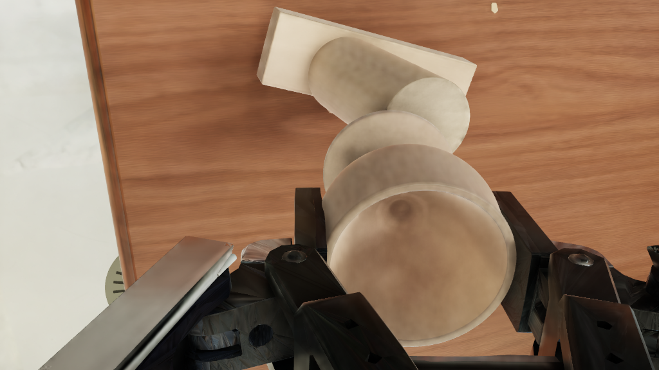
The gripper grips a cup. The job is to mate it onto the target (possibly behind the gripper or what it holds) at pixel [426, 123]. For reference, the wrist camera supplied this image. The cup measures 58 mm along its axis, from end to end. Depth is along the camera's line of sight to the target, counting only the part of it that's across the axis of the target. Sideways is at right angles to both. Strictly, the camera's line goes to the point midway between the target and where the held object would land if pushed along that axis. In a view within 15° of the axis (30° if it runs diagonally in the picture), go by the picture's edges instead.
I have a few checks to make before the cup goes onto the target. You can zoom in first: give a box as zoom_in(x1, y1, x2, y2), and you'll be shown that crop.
zoom_in(280, 0, 610, 330)
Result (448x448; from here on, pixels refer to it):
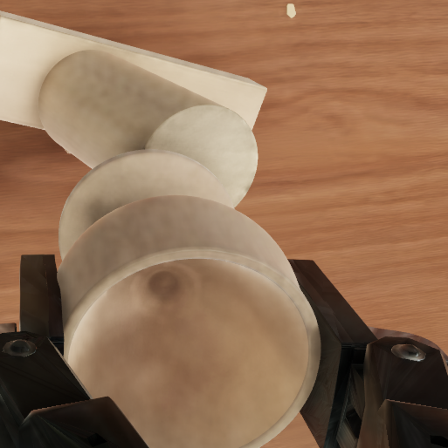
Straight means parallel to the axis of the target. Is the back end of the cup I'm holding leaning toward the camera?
Yes.
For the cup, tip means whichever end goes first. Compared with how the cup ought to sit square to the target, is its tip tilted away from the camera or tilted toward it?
Away from the camera
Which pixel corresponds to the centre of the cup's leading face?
(145, 230)
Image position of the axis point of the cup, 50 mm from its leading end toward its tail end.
(180, 344)
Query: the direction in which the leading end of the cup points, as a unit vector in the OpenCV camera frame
[-0.04, -0.44, 0.90]
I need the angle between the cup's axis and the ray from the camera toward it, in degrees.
26°
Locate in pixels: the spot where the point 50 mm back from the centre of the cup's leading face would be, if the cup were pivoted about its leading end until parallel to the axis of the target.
(238, 337)
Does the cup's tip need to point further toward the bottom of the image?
Yes
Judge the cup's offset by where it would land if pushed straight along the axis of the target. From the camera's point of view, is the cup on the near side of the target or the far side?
The near side.
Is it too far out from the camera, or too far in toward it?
Too far in toward the camera, 3.0 mm.
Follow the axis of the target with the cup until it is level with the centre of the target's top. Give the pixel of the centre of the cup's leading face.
(134, 217)
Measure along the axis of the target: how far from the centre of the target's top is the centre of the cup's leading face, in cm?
0.80 cm
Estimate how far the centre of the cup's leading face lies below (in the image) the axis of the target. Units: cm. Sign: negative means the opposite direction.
1.94
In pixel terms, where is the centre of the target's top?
(199, 167)
